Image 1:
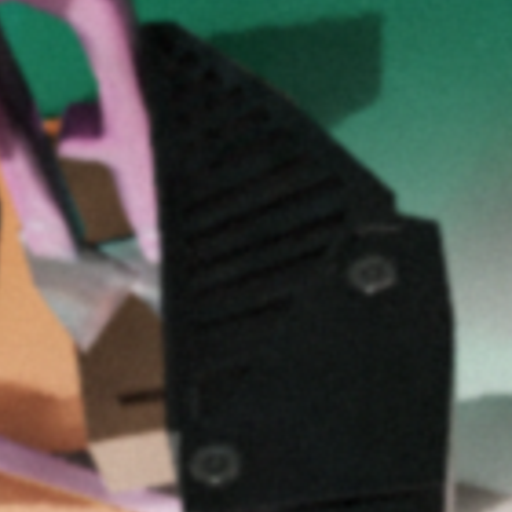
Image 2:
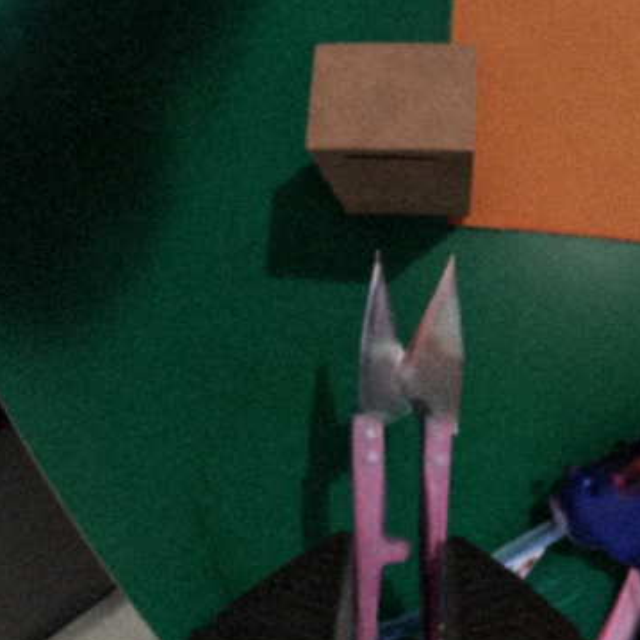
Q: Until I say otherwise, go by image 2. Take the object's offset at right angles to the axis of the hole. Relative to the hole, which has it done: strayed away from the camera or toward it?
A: toward
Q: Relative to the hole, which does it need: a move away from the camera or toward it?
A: away
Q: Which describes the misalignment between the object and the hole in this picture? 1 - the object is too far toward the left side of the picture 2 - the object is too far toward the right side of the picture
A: 2
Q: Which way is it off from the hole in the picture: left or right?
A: Right
